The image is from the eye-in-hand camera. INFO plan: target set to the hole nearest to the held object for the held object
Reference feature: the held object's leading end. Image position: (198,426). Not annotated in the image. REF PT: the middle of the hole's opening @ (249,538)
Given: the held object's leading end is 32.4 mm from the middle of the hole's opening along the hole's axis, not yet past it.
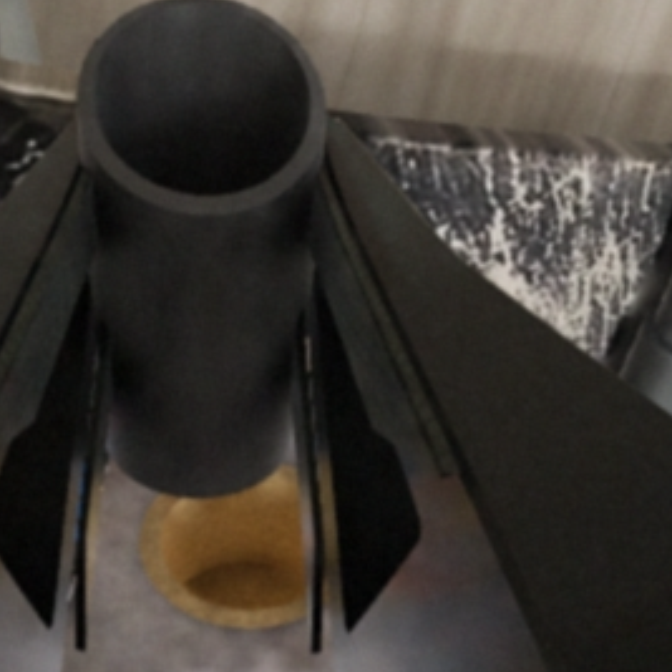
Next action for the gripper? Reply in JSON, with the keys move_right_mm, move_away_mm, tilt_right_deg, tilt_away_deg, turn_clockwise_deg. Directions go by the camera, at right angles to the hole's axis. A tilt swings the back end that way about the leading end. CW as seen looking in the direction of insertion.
{"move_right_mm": 8.0, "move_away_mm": 1.8, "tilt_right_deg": -1, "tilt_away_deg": 0, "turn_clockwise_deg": 0}
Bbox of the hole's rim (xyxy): [160, 474, 338, 610]
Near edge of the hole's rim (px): (249,610)
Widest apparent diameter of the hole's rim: 178 px
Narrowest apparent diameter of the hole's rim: 136 px
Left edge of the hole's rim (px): (160,536)
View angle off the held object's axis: 41°
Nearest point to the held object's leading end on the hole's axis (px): (256,418)
